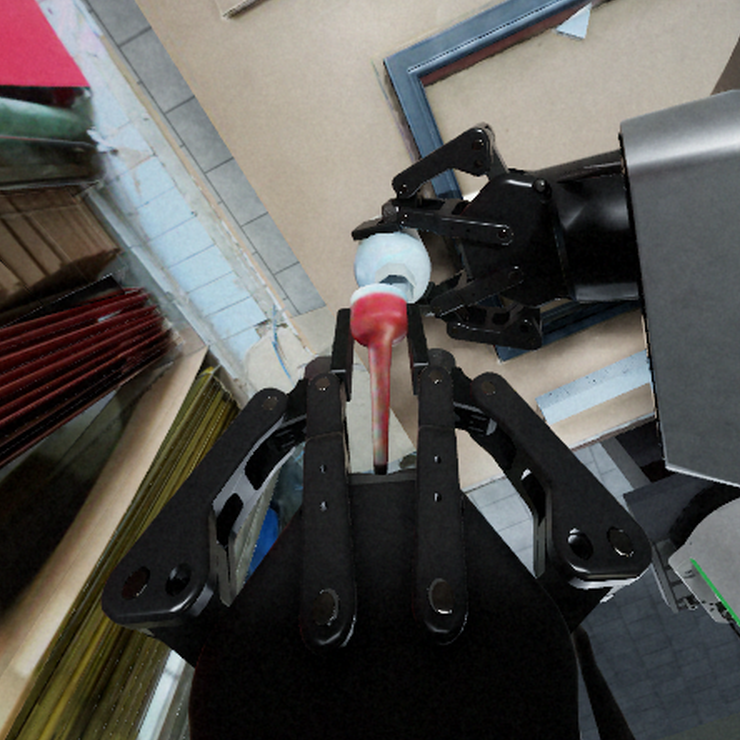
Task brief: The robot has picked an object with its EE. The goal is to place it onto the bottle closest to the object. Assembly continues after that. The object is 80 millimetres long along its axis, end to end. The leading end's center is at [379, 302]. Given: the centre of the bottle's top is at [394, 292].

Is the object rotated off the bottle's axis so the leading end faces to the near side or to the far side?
Near side

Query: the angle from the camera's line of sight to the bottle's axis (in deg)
27

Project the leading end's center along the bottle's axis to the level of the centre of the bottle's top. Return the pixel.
[379, 293]
